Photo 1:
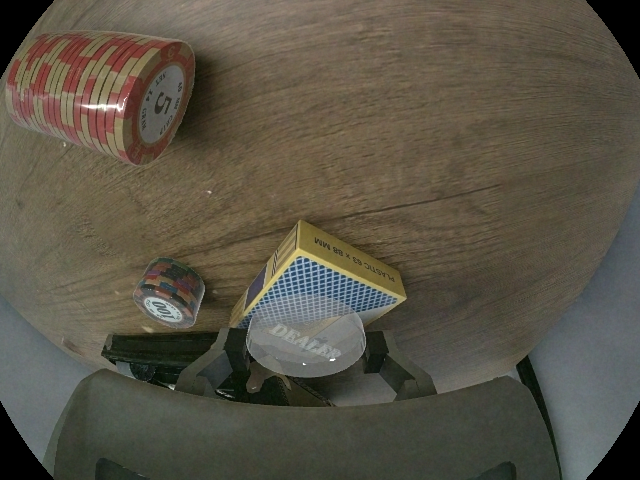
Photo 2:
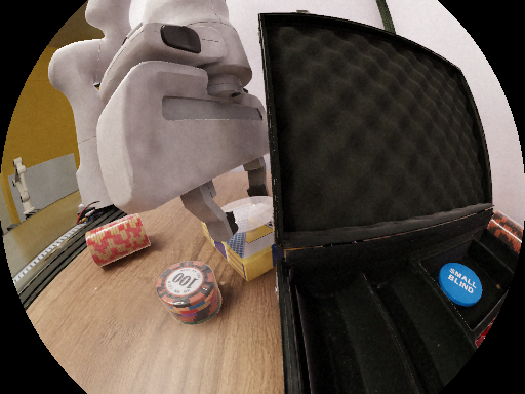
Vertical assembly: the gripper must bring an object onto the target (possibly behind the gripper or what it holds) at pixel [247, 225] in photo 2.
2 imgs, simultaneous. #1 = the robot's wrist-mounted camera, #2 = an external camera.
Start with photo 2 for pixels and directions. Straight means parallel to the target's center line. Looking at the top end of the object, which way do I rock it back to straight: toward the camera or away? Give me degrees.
Toward the camera, 5°
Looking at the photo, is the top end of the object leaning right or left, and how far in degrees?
Left, 9°
